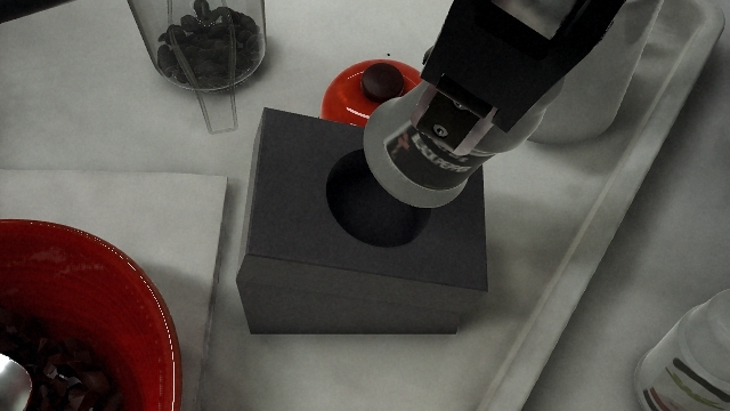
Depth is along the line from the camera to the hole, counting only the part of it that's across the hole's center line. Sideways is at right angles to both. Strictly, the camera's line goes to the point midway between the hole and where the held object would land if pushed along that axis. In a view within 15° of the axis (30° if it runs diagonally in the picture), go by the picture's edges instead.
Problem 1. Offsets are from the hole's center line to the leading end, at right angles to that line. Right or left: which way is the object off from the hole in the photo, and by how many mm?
Right, 2 mm
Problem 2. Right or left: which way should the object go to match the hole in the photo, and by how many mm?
Left, 2 mm
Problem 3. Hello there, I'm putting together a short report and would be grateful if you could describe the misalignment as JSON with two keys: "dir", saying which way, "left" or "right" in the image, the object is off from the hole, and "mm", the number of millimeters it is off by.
{"dir": "right", "mm": 2}
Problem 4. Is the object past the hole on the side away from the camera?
Yes
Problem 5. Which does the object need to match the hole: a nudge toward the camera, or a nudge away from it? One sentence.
It needs a nudge toward the camera.
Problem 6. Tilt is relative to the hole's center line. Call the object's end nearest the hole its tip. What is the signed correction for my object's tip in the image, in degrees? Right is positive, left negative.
10°
